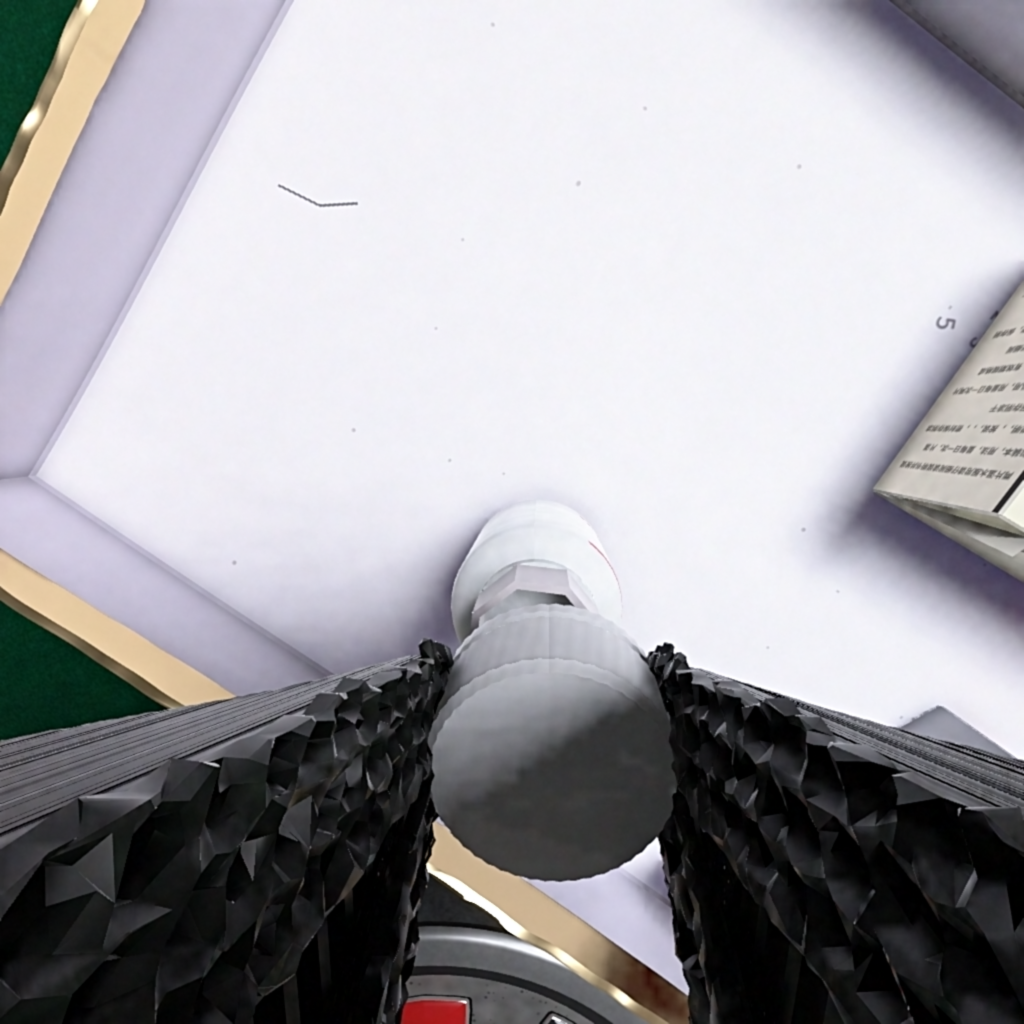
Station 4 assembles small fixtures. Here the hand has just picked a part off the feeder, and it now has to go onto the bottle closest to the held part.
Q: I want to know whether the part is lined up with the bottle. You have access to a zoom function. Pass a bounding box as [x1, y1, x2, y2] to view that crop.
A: [380, 500, 700, 820]
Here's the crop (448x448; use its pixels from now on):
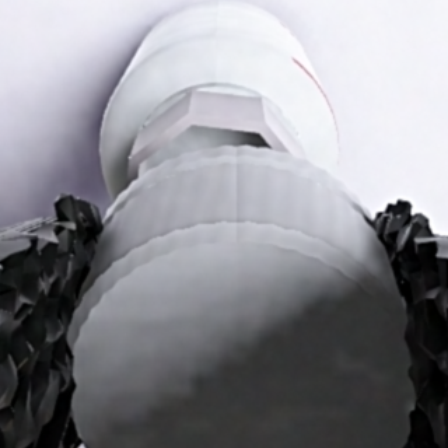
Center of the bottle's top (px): [216, 205]
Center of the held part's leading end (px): [238, 283]
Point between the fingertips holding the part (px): [238, 281]
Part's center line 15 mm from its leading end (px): [239, 393]
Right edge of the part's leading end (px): [392, 287]
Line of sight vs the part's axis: 33.4°
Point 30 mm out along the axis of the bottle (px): [211, 350]
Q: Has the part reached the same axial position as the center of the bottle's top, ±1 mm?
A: No
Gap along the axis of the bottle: 19 mm
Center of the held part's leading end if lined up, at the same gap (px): [213, 283]
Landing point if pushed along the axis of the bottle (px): [236, 205]
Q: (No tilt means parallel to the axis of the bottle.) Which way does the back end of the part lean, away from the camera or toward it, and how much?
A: Away from the camera, 4.7 degrees.
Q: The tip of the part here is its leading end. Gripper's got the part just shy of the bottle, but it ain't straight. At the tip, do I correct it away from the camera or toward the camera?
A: Away
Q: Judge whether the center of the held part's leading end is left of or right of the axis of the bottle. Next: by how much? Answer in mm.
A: Right, 2 mm
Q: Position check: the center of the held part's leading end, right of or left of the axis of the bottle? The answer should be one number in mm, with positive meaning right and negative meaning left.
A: +2
